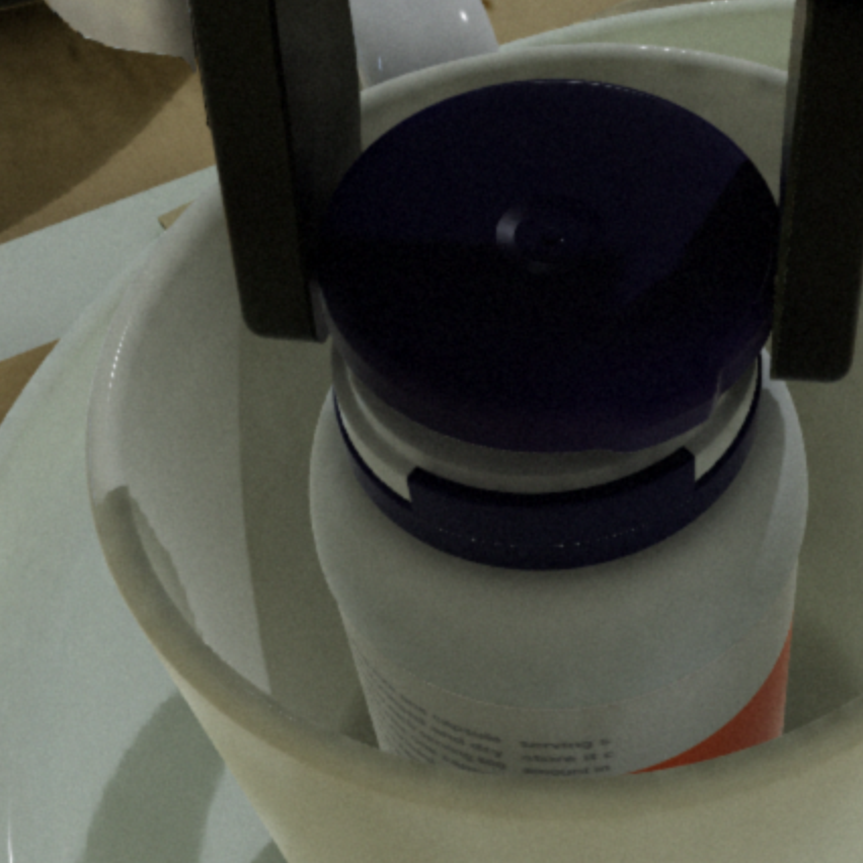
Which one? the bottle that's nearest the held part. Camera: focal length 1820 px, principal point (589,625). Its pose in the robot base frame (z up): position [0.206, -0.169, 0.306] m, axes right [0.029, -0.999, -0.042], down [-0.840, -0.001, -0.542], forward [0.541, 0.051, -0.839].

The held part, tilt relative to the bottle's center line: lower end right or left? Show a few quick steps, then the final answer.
Lower end at (555,278)
10 mm back along its center line: (551,190)
If it were straight, that would be at (548,189)
The difference has a component of 3.7 px right
At about 12.66 px/mm, that's 3.7 / 12.66 = 0.3 mm
Its top leans asin(0.3 / 10) = 2° that way, so its lower end points left
Answer: Left
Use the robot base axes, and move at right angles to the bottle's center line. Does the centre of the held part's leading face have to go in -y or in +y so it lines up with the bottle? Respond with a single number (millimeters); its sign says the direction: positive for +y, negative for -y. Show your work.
Move right ≈ -1.5 mm, along [0.11, -0.99, 0.00]
Move away from the camera ≈ 2.1 mm, along [0.99, 0.11, 0.00]
y: -1.5 × -0.99 + 2.1 × 0.11 = 1.7 mm
Answer: 1.7
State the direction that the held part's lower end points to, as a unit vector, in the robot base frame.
[0.01, 0.03, -1.00]
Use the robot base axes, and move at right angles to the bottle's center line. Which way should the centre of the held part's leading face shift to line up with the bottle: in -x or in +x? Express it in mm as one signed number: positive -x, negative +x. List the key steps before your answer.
Move right ≈ -1.5 mm, along [0.11, -0.99, 0.00]
Move away from the camera ≈ 2.1 mm, along [0.99, 0.11, 0.00]
x: -1.5 × 0.11 + 2.1 × 0.99 = 1.9 mm
Answer: -1.9
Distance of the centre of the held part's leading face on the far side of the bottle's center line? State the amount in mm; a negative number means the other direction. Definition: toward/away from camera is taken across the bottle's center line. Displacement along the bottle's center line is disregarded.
-2.1
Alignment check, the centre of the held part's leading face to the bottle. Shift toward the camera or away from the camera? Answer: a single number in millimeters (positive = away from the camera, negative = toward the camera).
2.1
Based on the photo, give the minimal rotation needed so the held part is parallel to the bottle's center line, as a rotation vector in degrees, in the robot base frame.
[-2, 1, 0]
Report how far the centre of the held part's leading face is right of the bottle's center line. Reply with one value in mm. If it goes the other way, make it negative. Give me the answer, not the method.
1.5
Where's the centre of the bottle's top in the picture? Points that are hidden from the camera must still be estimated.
(541,318)
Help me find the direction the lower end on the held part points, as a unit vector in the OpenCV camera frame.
[0.01, 0.53, 0.85]
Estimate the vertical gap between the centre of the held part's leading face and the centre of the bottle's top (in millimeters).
7.0 mm
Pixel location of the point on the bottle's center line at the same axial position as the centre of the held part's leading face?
(536,261)
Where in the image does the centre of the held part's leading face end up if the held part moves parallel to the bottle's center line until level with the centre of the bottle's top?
(560,334)
